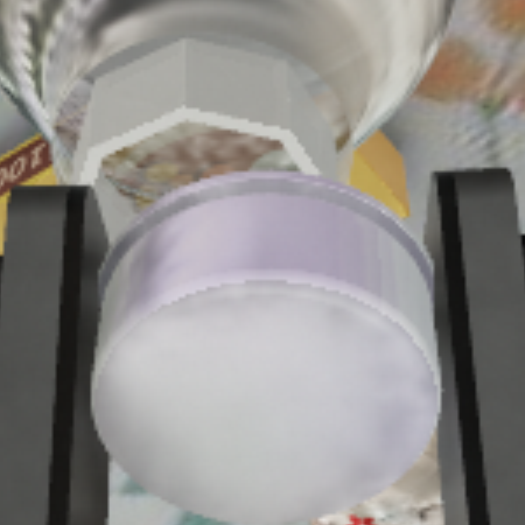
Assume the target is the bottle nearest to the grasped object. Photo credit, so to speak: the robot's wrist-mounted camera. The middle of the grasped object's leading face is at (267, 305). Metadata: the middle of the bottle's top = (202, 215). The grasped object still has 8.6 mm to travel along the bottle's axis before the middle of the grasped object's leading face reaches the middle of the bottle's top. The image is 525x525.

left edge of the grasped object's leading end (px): (95, 305)
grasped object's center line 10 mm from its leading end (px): (267, 382)
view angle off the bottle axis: 42°
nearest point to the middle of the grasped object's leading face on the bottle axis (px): (201, 279)
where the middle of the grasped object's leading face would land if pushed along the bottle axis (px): (266, 242)

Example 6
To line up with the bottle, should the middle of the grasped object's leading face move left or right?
left

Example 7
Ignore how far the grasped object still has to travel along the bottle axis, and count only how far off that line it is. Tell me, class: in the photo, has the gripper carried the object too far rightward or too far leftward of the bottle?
It has carried it too far rightward.

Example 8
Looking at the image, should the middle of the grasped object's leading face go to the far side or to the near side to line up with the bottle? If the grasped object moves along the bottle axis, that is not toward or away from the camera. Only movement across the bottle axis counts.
near side

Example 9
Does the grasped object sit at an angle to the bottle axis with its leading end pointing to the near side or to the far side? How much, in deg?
3° to the far side

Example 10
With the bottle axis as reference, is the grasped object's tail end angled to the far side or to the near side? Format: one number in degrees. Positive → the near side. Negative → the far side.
3
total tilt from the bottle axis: 4°
